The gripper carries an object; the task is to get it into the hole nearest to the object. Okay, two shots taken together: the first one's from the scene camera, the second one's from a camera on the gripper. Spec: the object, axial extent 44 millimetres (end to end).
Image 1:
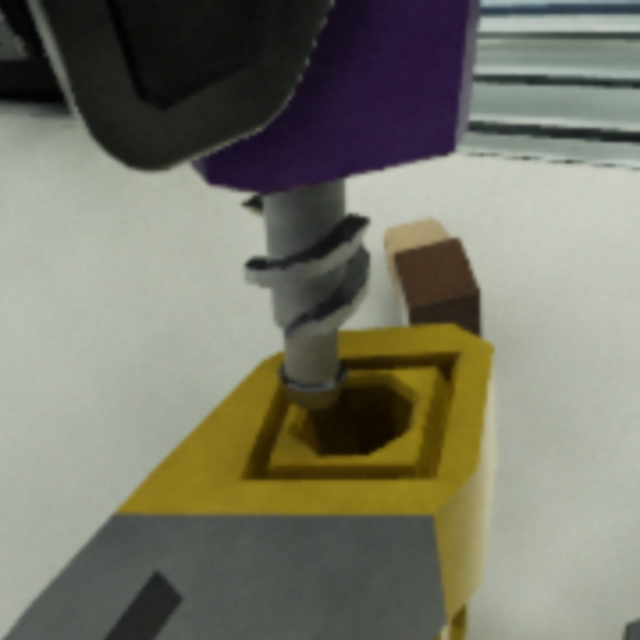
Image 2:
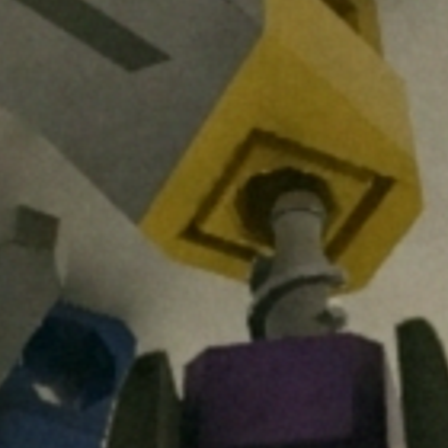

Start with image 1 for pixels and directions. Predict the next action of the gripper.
Swing the object's rear end 11 degrees to the left, pivoting on its leading end. Move the object 4 mm to the right. Then slide it straight in.
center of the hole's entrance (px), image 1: (354, 413)
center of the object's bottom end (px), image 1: (313, 397)
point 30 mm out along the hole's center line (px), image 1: (278, 48)
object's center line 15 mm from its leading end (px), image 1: (306, 240)
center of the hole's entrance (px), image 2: (284, 209)
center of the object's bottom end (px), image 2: (298, 201)
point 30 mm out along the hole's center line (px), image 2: (291, 423)
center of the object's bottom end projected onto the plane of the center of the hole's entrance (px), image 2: (297, 187)
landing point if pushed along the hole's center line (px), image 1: (318, 416)
